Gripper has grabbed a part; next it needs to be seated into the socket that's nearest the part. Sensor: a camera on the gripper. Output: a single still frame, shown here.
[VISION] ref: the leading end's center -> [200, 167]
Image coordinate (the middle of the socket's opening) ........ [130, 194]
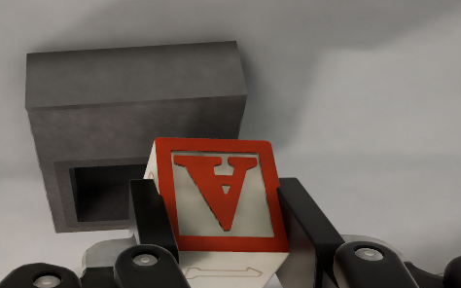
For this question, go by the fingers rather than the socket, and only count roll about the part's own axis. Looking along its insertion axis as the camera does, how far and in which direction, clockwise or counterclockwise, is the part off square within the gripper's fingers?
It's 5° clockwise off square in the fingers.
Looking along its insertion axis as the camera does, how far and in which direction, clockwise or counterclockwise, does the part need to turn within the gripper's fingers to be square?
It needs to turn 5° counterclockwise in the fingers.
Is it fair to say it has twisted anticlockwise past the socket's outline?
No
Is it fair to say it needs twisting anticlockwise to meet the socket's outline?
Yes
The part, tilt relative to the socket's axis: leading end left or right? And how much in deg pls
1 degree right
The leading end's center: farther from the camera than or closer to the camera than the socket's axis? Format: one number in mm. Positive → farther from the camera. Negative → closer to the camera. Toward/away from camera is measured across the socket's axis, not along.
-26.1
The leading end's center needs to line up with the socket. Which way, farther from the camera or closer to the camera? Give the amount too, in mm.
26.1 mm farther
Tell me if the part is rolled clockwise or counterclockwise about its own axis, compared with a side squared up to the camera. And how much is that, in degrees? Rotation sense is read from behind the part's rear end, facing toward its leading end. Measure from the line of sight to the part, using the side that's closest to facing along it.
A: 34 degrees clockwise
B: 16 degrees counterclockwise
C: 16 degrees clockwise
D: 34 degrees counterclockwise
C
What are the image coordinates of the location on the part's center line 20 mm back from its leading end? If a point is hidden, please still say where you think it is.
[209, 237]
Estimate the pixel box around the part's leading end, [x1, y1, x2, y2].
[137, 135, 271, 195]
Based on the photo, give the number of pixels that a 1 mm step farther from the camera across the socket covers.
1.5
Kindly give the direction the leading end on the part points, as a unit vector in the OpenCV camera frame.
[-0.03, -0.81, 0.59]
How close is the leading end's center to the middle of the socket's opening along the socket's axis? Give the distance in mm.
7.9 mm
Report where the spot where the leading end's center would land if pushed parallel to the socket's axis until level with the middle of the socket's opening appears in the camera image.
[197, 142]
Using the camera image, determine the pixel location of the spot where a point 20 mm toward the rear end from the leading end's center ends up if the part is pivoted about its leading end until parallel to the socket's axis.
[210, 237]
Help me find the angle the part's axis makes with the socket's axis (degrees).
1
